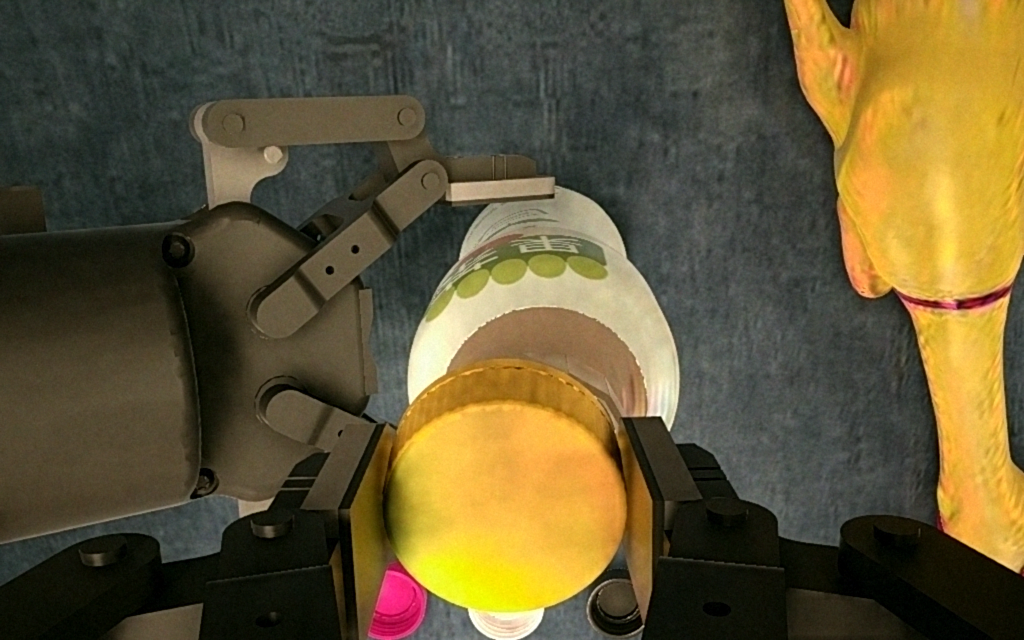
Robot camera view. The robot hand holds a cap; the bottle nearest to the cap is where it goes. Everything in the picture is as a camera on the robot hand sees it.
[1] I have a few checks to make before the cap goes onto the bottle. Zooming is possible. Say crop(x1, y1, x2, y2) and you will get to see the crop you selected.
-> crop(330, 240, 730, 640)
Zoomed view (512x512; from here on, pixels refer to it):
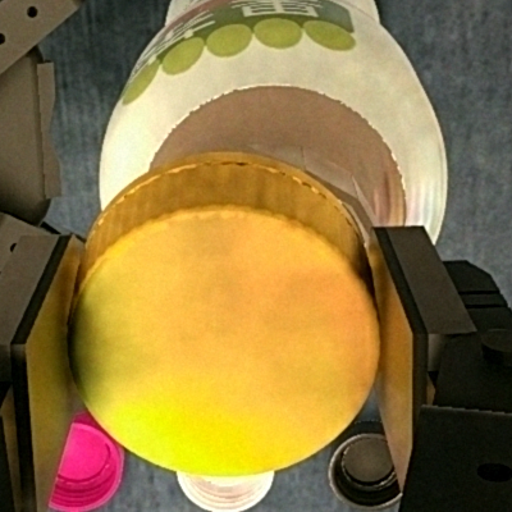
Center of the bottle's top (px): (273,279)
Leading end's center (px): (225,284)
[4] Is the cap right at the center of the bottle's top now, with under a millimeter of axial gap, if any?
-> No
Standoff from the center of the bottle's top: 9.9 mm
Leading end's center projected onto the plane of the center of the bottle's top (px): (226,258)
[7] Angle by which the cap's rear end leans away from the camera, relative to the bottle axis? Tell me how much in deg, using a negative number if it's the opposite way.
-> +8
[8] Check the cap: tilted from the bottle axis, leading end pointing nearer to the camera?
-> Yes
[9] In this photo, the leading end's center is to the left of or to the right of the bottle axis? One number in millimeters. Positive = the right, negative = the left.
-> -6.7
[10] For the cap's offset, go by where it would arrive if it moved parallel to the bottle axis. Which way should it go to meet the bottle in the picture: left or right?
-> Right
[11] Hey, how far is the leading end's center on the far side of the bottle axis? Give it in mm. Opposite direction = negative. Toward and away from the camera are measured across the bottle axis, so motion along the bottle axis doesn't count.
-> -3.2
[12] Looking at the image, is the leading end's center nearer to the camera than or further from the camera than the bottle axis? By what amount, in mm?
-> Nearer, 3.2 mm
